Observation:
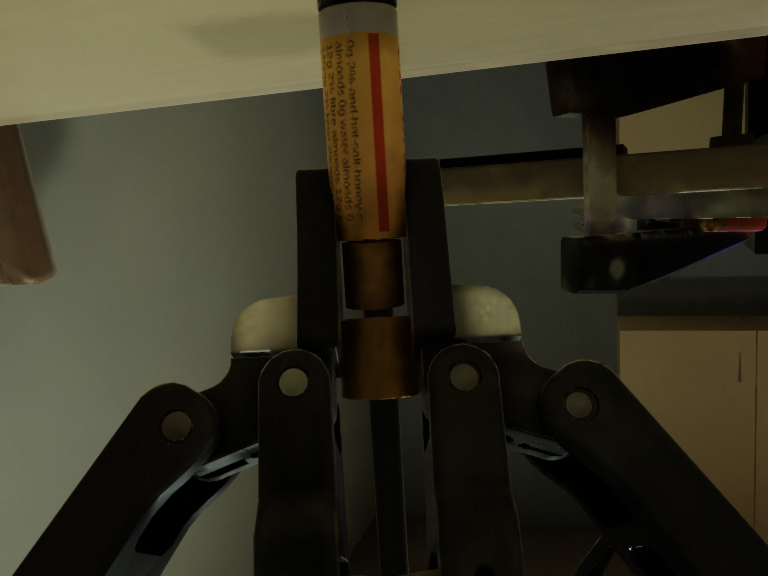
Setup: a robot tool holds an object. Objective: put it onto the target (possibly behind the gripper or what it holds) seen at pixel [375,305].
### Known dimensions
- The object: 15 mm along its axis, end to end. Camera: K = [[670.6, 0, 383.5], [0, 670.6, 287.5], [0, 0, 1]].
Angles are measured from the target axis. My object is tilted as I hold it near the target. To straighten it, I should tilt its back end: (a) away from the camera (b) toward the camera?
a
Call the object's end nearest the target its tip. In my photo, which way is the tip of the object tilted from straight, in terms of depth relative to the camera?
Away from the camera
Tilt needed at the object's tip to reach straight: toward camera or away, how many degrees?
Toward, 11°
